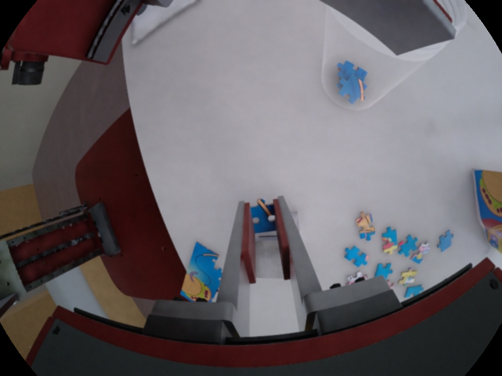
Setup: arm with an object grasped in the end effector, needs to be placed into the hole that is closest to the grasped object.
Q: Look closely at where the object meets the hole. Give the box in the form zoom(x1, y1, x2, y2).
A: zoom(200, 190, 300, 290)
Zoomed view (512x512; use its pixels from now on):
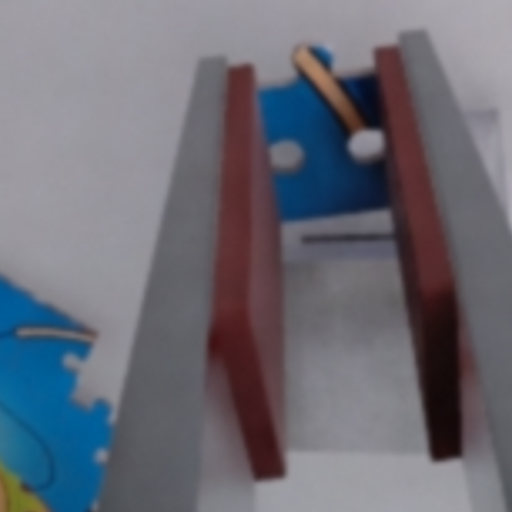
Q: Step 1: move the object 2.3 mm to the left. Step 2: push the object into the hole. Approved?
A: Not yet. That move goes the wrong way. Tilt the object's back end 20 degrees away from the viewer, pivoting on its leading end. Roll it 15 degrees clockwise, as seen from its back end. Shift the object 2.3 mm to the right. Then push it straight in.
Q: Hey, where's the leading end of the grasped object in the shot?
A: (335, 212)
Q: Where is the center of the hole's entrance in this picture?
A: (357, 237)
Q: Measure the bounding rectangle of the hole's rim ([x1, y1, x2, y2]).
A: [295, 231, 420, 243]
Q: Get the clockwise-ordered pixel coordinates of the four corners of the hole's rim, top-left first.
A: (300, 236), (420, 231), (417, 238), (295, 243)
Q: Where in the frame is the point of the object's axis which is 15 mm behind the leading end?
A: (321, 115)
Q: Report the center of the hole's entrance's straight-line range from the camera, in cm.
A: 12.7 cm
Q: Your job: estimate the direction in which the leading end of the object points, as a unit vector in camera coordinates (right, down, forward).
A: [0.15, 0.88, 0.46]
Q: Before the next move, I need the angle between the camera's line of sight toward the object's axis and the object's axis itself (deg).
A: 49
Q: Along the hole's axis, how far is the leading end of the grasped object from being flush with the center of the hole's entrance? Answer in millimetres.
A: 3.8 mm
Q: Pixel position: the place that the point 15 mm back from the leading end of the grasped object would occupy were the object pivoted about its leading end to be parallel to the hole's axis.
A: (319, 97)
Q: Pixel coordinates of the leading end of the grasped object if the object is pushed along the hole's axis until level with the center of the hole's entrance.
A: (339, 240)
